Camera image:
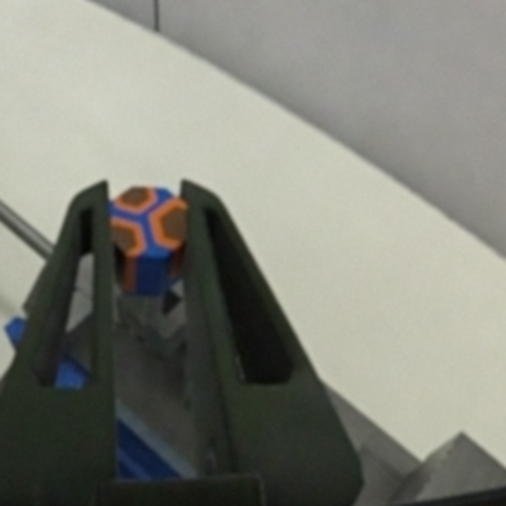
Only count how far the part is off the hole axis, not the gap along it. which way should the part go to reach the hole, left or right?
right
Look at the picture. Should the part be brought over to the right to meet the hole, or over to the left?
right
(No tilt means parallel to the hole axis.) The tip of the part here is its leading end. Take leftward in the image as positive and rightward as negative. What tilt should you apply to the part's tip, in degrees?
-3°
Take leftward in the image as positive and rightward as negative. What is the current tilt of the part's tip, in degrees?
3°
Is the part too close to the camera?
Yes.
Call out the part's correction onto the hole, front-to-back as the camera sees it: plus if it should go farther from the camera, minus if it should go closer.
+7.2 mm
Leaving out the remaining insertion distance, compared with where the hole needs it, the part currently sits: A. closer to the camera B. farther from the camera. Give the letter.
A
